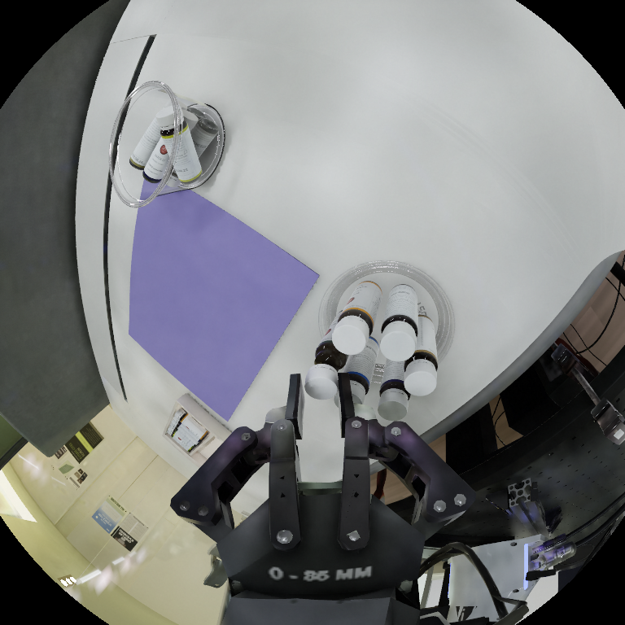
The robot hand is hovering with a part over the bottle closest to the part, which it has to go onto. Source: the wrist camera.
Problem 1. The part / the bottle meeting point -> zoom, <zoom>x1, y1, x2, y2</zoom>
<zoom>270, 310, 370, 410</zoom>
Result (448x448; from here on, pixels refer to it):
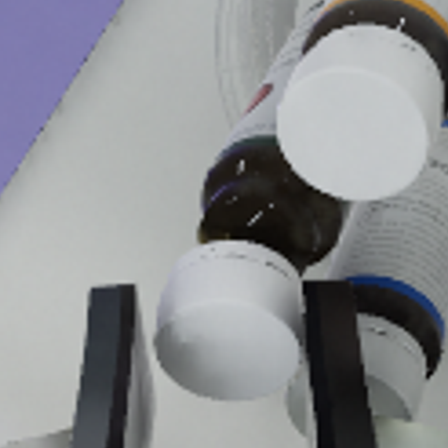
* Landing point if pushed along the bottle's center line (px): (251, 258)
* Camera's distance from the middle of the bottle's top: 18.0 cm
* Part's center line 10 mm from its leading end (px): (229, 337)
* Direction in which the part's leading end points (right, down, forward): [0.11, -0.49, 0.86]
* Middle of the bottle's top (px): (252, 246)
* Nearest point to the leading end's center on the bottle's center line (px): (235, 279)
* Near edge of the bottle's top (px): (273, 206)
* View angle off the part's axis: 44°
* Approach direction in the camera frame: [0.35, -0.43, 0.83]
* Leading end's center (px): (234, 290)
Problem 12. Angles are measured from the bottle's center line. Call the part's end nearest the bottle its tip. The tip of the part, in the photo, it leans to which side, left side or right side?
left
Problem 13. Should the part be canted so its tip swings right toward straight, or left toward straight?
Right
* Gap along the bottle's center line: 8.3 mm
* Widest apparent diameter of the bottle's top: 118 px
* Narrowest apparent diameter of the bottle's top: 87 px
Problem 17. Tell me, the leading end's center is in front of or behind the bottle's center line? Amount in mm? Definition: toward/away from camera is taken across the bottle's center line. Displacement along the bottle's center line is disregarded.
2.2 mm behind
